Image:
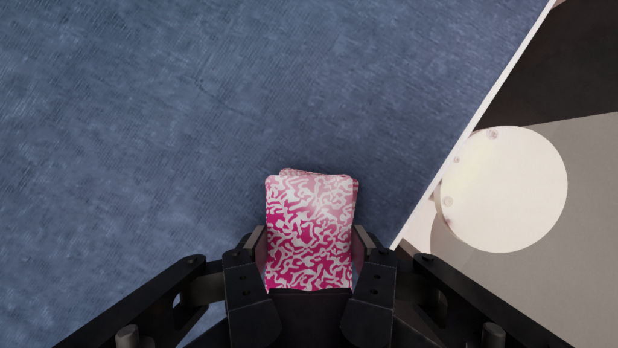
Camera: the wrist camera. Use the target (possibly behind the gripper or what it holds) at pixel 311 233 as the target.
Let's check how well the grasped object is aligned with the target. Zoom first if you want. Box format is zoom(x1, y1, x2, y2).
zoom(190, 118, 420, 348)
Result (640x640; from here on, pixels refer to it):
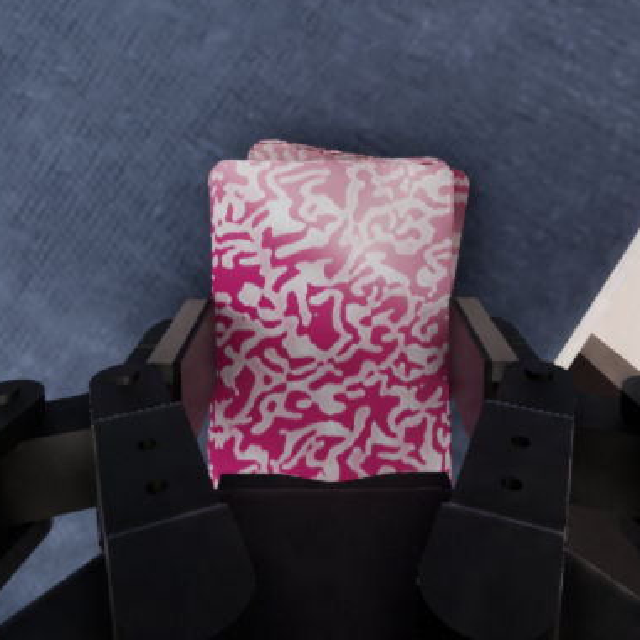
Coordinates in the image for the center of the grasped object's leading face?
[335, 332]
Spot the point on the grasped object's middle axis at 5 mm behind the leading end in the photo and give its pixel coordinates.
[335, 339]
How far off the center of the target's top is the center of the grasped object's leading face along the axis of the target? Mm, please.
6 mm
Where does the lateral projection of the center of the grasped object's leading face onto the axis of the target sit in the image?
[337, 330]
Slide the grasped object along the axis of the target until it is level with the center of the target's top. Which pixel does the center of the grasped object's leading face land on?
[335, 324]
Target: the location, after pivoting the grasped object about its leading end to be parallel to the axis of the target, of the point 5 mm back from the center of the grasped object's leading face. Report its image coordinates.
[335, 339]
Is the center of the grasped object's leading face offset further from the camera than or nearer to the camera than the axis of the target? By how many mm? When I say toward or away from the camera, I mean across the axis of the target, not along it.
Further, 1 mm
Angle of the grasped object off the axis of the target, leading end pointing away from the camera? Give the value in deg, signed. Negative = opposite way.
-0.2
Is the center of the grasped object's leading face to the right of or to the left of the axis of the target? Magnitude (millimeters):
0 mm
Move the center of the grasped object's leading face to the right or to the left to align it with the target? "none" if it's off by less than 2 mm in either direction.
none
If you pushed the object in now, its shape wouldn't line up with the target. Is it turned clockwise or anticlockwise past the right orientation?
It's turned anticlockwise past it.
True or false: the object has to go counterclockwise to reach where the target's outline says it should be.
False.
